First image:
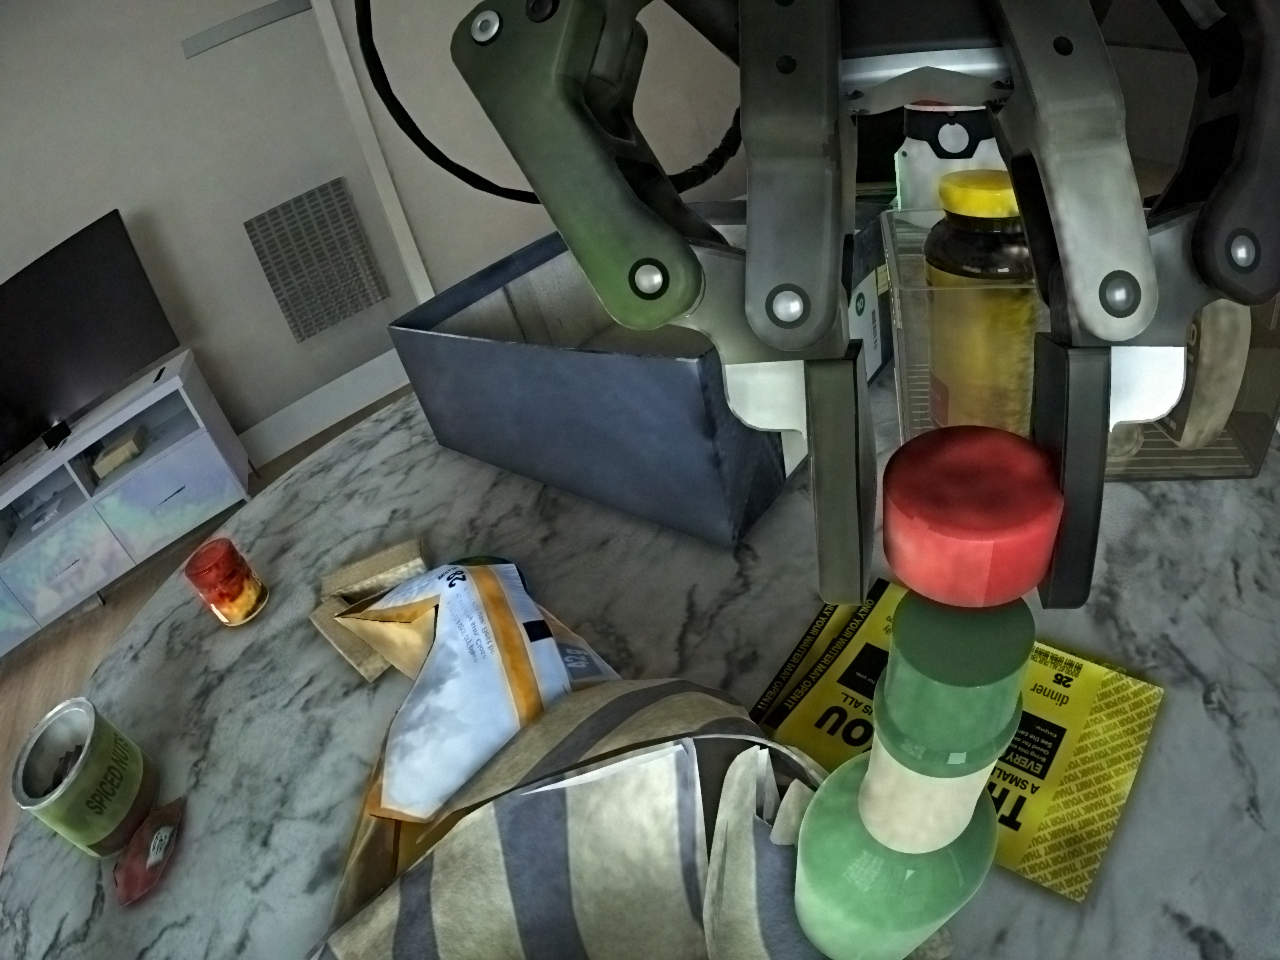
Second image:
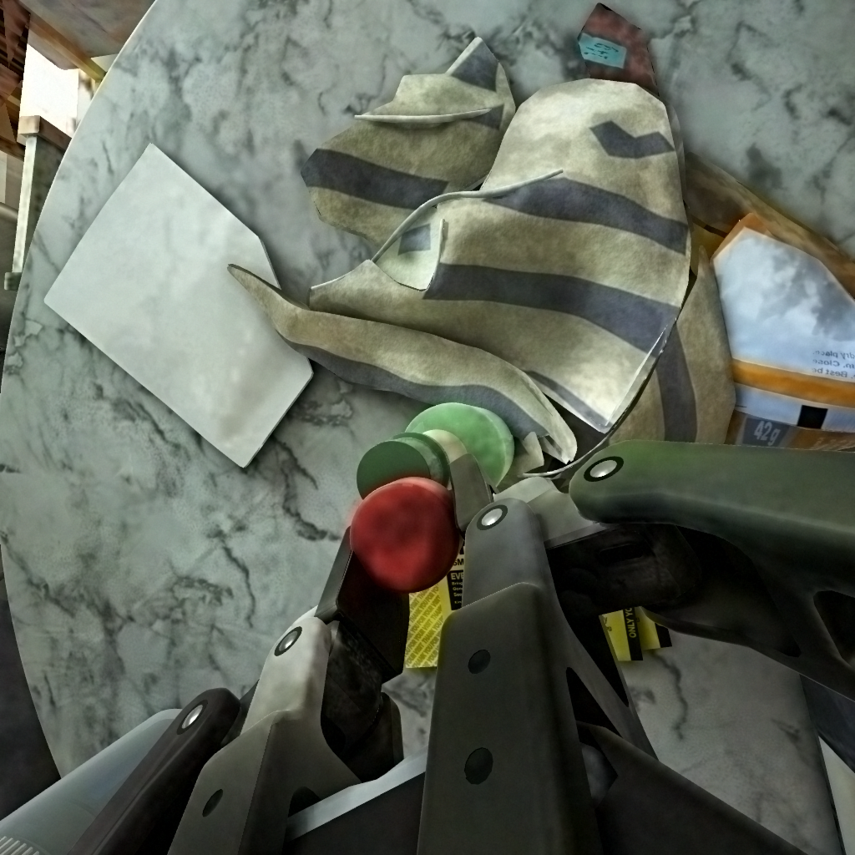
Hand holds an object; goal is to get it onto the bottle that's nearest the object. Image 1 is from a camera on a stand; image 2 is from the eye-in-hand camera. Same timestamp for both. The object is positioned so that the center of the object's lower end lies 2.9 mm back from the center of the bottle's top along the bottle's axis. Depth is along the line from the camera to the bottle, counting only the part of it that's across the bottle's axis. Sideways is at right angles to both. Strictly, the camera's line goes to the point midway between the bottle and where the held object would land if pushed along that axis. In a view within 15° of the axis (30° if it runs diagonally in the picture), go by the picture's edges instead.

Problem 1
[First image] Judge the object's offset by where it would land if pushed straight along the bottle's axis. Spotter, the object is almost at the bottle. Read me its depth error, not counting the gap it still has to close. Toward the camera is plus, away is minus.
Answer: -13.4 mm
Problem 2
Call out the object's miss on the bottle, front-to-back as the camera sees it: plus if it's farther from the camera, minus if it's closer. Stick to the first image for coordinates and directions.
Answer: +13.4 mm
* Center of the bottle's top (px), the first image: [964, 625]
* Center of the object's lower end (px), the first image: [968, 542]
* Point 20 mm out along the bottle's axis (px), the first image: [980, 515]
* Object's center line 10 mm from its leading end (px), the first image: [973, 490]
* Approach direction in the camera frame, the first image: [0.24, 0.79, 0.57]
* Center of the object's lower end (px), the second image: [415, 526]
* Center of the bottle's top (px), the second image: [392, 479]
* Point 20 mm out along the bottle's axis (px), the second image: [367, 491]
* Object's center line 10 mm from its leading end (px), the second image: [405, 536]
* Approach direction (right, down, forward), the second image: [0.19, 0.00, 0.98]
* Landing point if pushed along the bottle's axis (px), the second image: [417, 523]
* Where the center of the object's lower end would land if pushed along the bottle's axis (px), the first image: [966, 556]
